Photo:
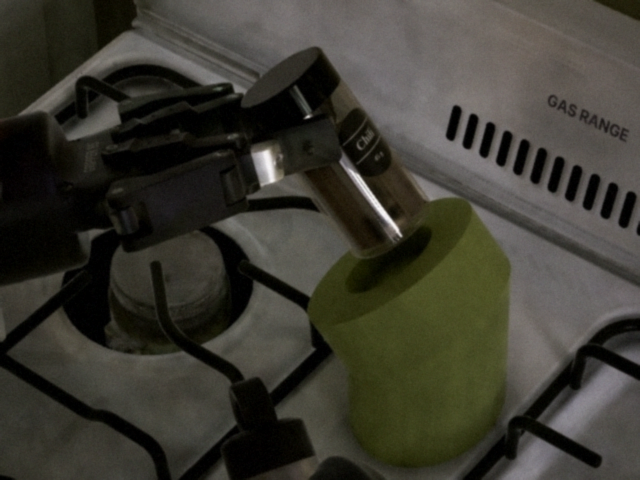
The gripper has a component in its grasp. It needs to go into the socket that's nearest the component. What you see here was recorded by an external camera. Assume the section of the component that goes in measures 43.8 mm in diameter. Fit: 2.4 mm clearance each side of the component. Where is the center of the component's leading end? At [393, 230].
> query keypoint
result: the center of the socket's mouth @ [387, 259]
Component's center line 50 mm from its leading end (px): [332, 147]
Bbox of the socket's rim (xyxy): [344, 225, 431, 293]
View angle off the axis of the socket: 70°
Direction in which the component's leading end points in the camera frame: [0.57, 0.76, 0.32]

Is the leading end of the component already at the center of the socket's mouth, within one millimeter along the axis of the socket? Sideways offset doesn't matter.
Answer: No
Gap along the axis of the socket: 10.5 mm

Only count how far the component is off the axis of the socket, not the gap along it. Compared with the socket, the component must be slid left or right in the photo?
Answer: Left

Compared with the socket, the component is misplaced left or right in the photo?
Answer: Right

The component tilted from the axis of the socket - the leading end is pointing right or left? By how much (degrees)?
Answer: 0°

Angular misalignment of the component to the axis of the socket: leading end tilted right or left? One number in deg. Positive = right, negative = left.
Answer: 0

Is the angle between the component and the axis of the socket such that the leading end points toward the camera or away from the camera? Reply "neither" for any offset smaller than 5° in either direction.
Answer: neither
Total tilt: 0°
